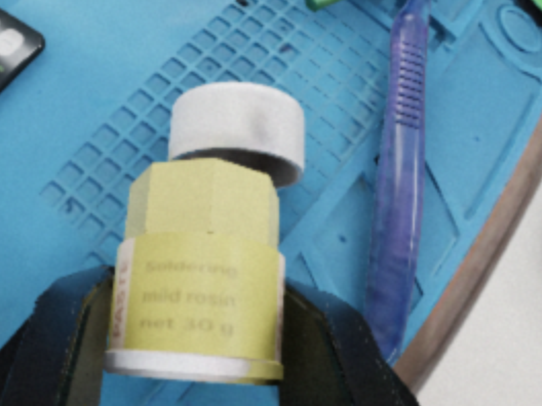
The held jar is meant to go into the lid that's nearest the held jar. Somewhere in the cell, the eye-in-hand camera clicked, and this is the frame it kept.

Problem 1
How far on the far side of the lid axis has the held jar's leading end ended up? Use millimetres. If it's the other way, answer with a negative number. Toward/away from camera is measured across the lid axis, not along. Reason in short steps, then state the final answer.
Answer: Leading end at [205, 191], lid at [235, 172]
Gap along the axis ≈ 11.6 mm
Pushed straight in, it lands at [209, 138]
Its miss has a component of 31.9 px towards the camera
Scale that way ≈ 1.5 px/mm
Offset = 31.9 / 1.5 = 21.3 mm
So: -21.3
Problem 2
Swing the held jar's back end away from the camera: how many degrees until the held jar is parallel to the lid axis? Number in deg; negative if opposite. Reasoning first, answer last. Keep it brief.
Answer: If it were straight, the held jar would be seen about 74° from end-on
It's seen about 67° from end-on
Its back end leans 74 - 67 = 7° towards the camera, so its leading end points away from the camera
So: +7
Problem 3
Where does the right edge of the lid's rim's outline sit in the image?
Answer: [298, 177]
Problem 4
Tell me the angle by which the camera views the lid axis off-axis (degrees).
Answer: 71
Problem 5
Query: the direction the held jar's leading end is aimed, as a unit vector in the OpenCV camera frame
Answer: [0.08, -0.98, 0.19]
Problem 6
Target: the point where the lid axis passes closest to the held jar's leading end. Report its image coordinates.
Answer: [233, 217]
